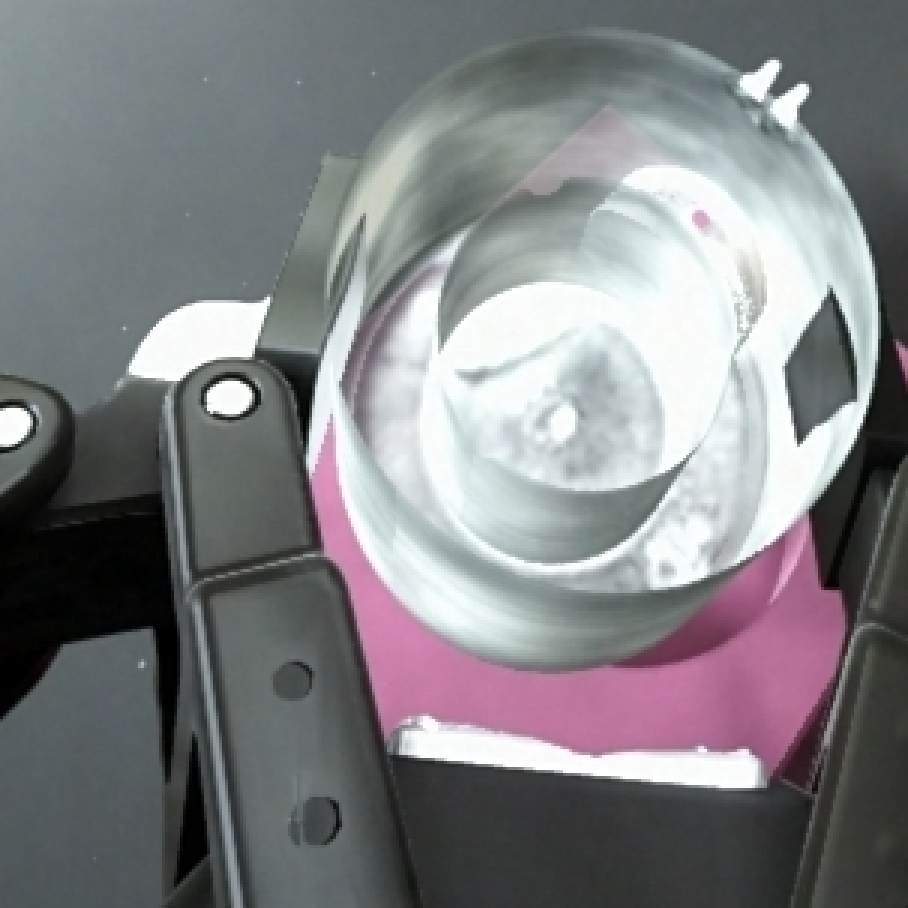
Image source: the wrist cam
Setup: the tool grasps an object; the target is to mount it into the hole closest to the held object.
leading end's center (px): [554, 413]
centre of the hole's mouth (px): [625, 437]
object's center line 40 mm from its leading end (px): [596, 300]
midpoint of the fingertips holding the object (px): [582, 222]
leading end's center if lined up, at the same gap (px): [649, 365]
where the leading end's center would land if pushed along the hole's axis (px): [537, 484]
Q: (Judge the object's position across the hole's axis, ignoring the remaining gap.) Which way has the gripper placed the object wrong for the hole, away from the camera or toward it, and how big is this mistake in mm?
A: Toward the camera, 11 mm.
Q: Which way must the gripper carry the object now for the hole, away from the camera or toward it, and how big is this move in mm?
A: Away from the camera, 11 mm.
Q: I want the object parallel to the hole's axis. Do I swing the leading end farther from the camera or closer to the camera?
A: closer
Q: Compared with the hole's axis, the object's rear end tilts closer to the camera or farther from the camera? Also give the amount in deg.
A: closer, 6.2 deg
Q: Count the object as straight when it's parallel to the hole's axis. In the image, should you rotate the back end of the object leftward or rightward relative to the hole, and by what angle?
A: Leftward, 2.6°
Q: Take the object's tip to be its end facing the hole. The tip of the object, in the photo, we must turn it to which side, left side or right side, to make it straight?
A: right
